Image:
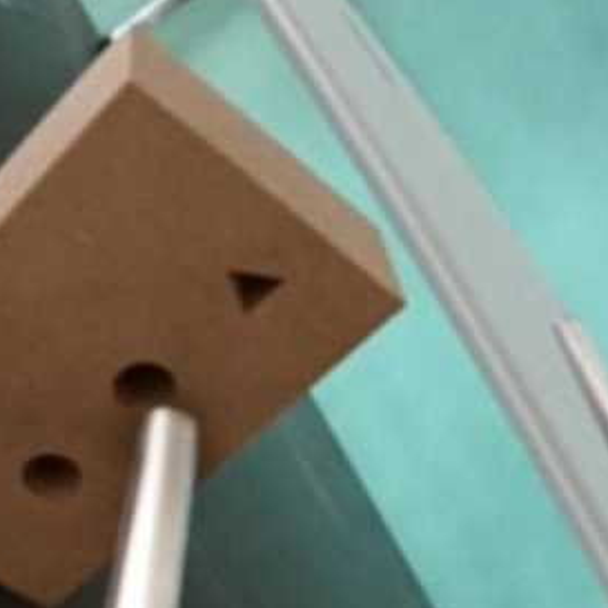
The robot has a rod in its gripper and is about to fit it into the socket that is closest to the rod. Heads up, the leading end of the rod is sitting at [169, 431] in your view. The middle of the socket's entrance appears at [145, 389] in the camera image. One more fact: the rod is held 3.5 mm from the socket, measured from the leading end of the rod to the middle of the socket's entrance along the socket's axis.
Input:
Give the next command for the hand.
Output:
Tilt the rod's rear end 7° to the right, pivoting on its leading end. Move the rod 4.5 mm to the left and 7.7 mm nearer to the camera. Then slide it straight in.
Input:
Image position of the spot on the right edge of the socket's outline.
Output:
[178, 388]
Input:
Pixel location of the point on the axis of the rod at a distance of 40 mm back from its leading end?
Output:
[145, 587]
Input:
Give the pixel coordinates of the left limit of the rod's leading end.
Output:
[139, 429]
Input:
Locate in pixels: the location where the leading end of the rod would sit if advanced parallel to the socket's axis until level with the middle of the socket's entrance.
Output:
[168, 419]
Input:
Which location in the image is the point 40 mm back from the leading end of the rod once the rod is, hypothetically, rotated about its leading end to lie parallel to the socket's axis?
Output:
[175, 586]
